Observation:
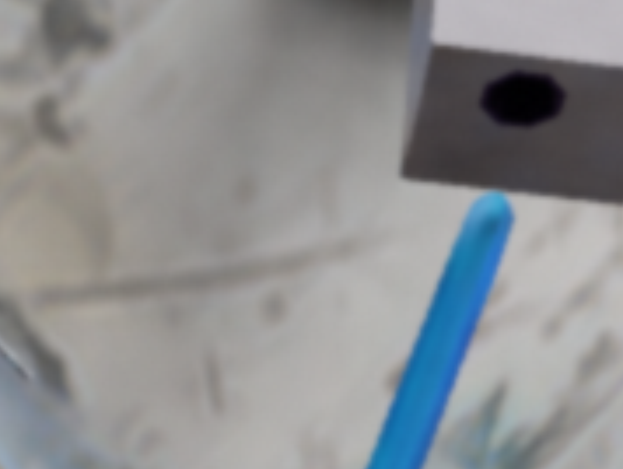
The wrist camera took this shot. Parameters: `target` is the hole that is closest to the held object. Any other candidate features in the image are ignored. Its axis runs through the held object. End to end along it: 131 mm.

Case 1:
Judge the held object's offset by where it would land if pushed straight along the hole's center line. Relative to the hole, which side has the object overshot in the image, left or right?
Left
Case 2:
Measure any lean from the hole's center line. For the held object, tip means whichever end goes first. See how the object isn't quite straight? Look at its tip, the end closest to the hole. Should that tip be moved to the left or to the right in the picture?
Left
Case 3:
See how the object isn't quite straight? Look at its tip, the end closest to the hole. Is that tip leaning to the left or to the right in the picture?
Right
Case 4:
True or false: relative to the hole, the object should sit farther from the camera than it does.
False
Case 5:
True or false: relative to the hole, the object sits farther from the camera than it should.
True
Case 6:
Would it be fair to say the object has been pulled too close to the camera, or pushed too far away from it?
pushed
